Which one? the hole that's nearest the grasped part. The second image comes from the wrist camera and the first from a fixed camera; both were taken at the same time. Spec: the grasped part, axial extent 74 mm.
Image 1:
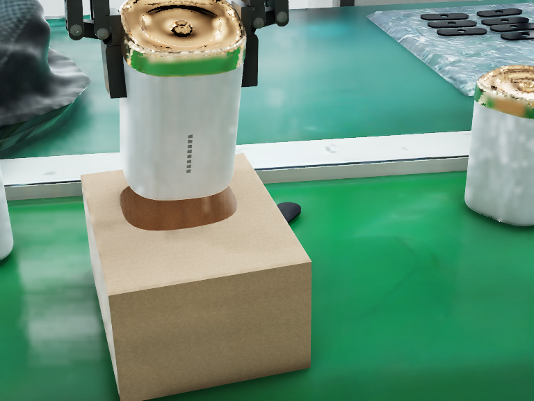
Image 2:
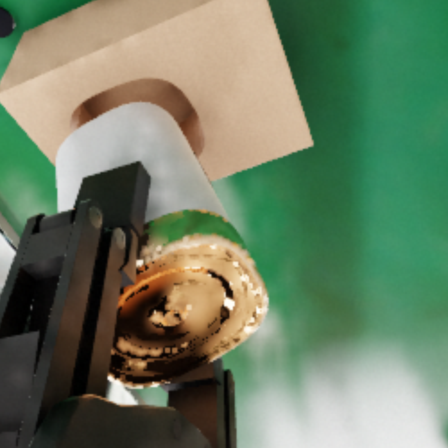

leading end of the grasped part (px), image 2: x=127, y=161
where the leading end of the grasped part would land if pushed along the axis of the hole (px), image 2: x=128, y=137
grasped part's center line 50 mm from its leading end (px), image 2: x=154, y=252
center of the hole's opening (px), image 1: x=178, y=200
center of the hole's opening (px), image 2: x=139, y=135

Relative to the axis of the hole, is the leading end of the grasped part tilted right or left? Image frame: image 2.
left

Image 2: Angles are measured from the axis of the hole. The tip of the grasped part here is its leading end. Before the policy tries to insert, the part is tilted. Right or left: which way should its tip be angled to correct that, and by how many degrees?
Right, 11 degrees
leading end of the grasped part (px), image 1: x=176, y=166
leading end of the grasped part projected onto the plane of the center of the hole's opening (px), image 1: x=178, y=195
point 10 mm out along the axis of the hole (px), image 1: x=176, y=181

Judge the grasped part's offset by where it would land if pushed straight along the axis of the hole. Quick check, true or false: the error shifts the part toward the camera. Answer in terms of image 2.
False

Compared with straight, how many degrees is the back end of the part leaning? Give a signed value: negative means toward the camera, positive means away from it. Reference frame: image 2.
-9°

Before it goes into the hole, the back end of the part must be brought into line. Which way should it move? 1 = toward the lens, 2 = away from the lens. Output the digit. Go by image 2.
2
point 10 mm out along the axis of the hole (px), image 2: x=139, y=150
